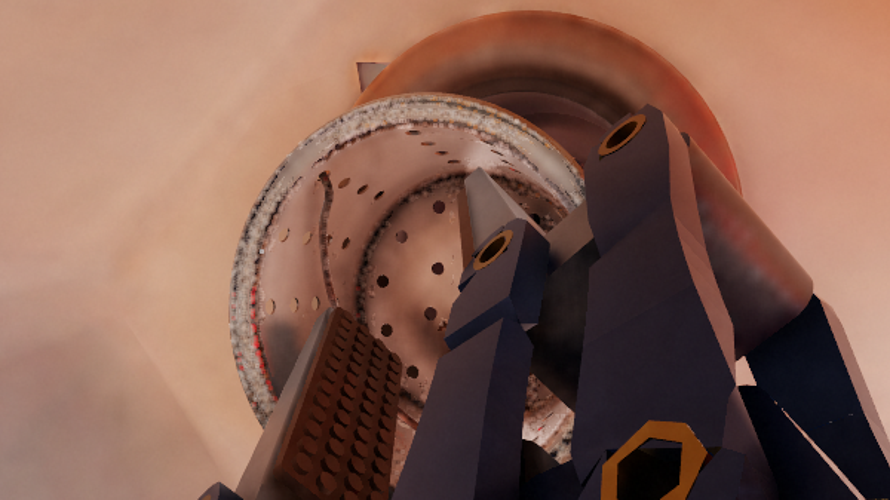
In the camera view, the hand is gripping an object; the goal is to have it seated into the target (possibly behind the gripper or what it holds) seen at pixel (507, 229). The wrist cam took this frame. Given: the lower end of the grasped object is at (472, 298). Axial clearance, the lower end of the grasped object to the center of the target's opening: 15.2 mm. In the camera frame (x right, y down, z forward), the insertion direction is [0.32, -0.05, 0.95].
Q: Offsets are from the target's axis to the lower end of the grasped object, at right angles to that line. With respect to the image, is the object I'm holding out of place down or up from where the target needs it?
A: down

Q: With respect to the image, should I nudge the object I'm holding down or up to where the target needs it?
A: up

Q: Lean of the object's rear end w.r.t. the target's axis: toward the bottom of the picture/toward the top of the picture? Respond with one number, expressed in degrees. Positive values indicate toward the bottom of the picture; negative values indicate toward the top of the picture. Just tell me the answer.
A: -7

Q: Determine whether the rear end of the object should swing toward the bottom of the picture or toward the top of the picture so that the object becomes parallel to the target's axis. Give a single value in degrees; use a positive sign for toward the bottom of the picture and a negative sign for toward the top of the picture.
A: 7

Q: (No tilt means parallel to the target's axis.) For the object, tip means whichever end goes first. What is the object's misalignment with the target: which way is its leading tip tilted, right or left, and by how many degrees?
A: Right, 2 degrees

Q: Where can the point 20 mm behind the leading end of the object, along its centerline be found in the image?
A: (445, 301)

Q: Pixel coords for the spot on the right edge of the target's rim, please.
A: (693, 232)

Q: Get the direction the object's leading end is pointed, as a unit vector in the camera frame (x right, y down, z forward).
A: [0.35, 0.06, 0.94]

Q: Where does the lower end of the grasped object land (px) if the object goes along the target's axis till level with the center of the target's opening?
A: (486, 289)
